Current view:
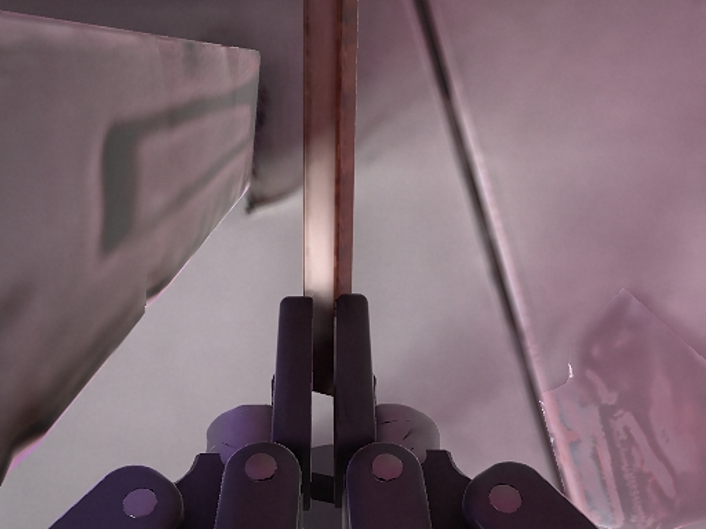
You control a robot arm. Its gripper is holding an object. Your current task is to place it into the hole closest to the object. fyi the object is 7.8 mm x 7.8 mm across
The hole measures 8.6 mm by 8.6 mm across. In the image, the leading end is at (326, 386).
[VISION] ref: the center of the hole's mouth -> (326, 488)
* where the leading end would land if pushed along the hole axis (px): (298, 492)
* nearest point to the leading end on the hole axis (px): (356, 383)

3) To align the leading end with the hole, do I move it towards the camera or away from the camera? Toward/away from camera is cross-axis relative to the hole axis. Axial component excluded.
away
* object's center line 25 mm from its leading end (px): (327, 278)

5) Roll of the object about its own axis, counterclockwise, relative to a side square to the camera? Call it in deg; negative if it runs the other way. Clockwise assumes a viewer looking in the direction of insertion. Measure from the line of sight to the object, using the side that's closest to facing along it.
-26

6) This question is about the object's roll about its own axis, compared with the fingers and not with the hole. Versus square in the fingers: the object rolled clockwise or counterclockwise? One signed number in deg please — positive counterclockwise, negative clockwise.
-27
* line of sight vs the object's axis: 60 deg

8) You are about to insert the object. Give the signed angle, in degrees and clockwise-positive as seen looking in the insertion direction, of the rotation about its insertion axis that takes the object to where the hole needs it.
-22°
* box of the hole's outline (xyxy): [306, 471, 345, 505]

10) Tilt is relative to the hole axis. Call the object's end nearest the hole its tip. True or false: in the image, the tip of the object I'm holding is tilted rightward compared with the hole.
True

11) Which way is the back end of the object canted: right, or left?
It's canted left.

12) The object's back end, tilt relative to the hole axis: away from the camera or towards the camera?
away

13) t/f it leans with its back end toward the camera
false
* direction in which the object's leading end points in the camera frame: [-0.02, 0.93, 0.36]
